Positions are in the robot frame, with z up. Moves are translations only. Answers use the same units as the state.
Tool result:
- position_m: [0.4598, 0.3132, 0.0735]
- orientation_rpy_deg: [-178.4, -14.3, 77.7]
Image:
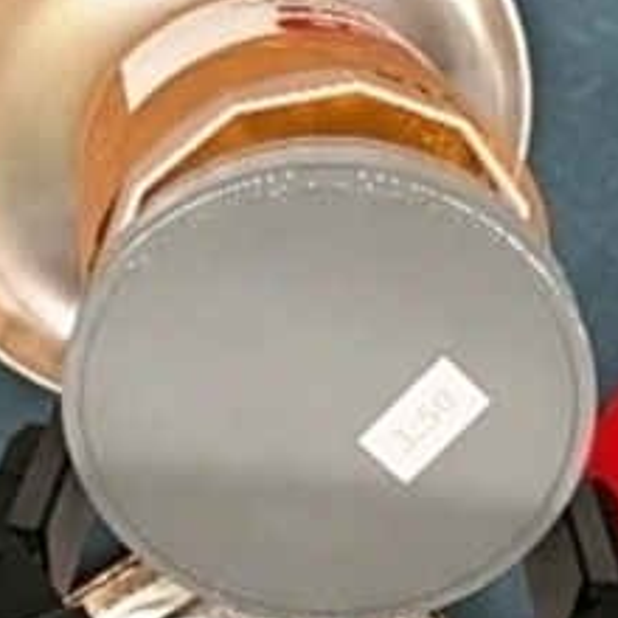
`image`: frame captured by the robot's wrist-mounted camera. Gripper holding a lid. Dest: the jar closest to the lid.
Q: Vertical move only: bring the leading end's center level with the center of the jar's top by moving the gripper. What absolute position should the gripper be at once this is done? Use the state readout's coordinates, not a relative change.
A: [0.4598, 0.3132, 0.0583]
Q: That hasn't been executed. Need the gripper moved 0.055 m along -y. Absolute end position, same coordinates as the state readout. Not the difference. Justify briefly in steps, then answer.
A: Now at [0.4598, 0.3132, 0.0735]
Move by [0.0000, -0.0550, 0.0000]
x: 0.4598 + 0.0000 = 0.4598
y: 0.3132 - 0.0550 = 0.2582
z: 0.0735 + 0.0000 = 0.0735
So: [0.4598, 0.2582, 0.0735]
